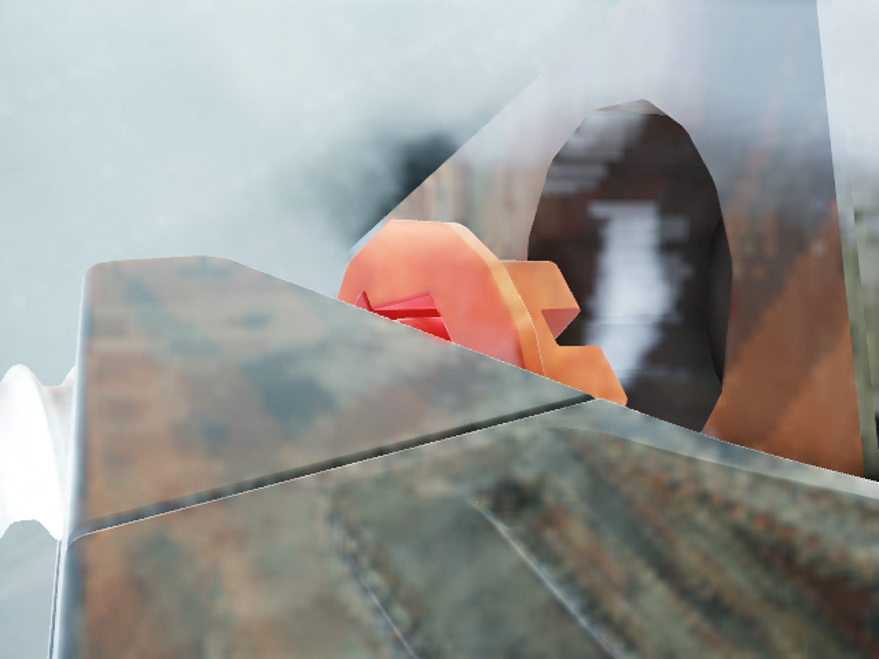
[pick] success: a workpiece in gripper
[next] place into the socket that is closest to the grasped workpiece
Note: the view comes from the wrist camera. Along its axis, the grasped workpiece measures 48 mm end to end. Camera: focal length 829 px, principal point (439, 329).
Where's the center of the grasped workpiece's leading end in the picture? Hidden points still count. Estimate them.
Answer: (522, 403)

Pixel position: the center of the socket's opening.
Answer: (605, 300)

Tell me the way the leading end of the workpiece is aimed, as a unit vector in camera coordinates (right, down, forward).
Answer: [0.84, -0.03, 0.55]

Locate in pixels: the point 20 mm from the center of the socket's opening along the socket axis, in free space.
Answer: (389, 303)

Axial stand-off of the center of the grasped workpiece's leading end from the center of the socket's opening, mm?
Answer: 6 mm

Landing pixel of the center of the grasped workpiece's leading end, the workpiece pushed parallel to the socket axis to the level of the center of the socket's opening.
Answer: (580, 400)

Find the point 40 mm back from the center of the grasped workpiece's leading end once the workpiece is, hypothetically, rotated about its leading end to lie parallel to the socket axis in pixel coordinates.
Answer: (51, 430)

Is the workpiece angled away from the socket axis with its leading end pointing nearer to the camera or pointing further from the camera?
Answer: further

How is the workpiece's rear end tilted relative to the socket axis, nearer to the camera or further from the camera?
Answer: nearer

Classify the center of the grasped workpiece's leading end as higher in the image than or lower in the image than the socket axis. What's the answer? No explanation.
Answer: lower

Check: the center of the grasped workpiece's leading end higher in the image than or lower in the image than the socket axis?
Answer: lower

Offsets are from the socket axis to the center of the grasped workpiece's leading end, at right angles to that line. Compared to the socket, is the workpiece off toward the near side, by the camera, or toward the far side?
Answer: Toward the far side, 5 mm.
